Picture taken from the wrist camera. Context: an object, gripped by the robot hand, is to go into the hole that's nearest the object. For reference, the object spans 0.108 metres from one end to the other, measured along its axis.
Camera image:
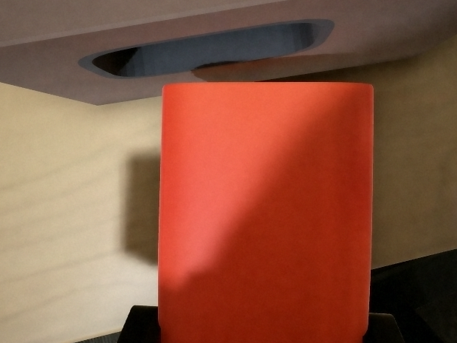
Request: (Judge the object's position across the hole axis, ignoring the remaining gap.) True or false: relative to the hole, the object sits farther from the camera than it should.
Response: True
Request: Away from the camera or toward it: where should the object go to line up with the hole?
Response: Toward it
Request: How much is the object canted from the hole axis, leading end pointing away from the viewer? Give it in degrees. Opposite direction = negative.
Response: -1
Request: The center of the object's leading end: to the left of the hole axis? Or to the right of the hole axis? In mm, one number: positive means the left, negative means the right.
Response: -10.3
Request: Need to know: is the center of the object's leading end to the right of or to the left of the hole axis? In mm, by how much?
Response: 10.3 mm right
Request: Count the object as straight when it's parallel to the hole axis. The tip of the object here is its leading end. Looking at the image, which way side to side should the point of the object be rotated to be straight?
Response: Left
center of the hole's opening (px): (208, 53)
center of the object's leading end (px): (265, 88)
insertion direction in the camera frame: [-0.14, -0.99, 0.05]
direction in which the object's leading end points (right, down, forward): [0.02, -1.00, 0.03]
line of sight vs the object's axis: 82°
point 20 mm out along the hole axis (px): (223, 153)
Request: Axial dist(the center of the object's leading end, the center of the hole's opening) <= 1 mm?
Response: no
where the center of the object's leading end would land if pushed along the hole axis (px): (259, 49)
